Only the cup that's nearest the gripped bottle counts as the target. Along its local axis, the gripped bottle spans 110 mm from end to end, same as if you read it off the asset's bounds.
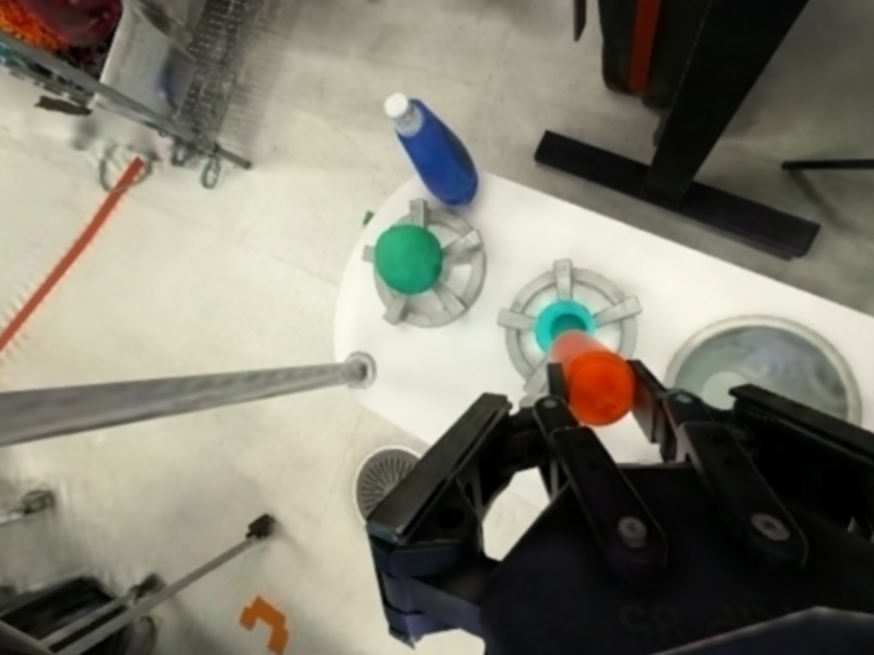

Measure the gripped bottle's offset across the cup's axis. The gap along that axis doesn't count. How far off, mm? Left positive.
-8 mm
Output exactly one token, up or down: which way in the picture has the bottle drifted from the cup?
down
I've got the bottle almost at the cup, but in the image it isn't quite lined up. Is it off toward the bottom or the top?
bottom
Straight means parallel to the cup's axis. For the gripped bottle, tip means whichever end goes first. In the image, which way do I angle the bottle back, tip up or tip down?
Tip down
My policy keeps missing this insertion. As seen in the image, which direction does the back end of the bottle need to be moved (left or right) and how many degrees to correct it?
Left, 7 degrees
